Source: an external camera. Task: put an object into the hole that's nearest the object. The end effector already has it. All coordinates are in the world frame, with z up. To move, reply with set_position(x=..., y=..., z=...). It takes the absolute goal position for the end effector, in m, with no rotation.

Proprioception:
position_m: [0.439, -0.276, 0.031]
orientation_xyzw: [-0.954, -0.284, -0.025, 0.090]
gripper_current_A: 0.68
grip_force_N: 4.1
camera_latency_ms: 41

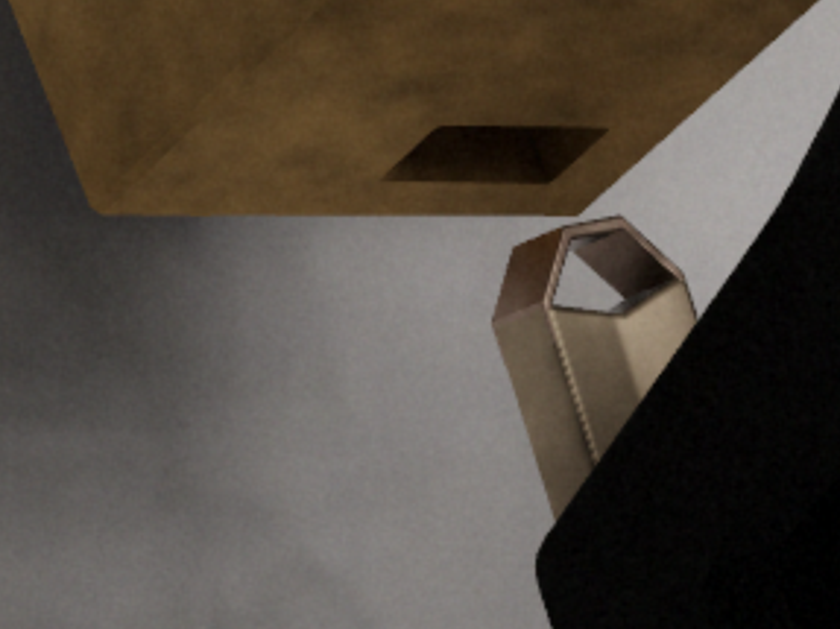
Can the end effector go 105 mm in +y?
set_position(x=0.439, y=-0.171, z=0.031)
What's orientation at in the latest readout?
[-0.954, -0.284, -0.025, 0.090]
